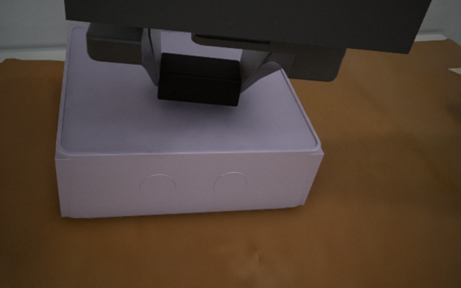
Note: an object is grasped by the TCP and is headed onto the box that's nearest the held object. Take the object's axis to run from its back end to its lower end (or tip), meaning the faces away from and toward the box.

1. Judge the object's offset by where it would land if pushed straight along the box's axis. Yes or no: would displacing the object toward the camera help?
No
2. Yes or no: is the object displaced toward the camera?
Yes
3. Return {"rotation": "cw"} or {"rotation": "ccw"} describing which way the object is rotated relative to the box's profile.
{"rotation": "cw"}
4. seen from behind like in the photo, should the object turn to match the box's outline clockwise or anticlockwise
anticlockwise
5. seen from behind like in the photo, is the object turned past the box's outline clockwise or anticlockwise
clockwise
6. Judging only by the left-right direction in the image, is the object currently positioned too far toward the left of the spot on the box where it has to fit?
No
